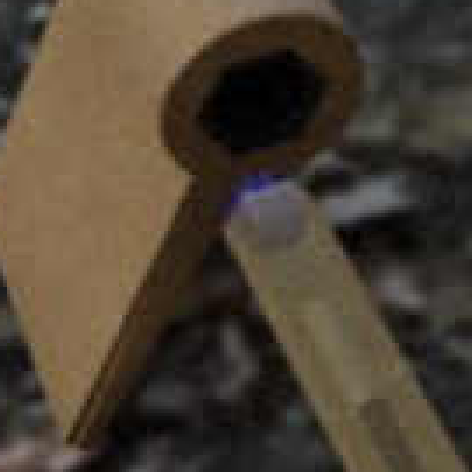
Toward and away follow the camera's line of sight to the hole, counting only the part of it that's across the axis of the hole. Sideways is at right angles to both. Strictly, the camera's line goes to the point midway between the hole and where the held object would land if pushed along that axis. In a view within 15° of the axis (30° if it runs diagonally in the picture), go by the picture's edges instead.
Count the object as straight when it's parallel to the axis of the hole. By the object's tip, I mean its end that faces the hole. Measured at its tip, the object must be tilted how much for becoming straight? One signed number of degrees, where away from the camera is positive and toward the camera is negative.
+8°
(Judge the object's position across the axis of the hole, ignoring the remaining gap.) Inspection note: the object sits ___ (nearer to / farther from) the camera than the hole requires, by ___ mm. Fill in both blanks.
Farther from, 2.3 mm
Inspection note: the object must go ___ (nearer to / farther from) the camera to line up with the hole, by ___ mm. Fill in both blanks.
Nearer to, 2.3 mm
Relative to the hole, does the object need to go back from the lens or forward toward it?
Forward toward the lens, 2.3 mm.
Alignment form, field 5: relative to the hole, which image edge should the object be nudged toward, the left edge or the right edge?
Right edge
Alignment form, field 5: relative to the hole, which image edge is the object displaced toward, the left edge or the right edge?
Left edge
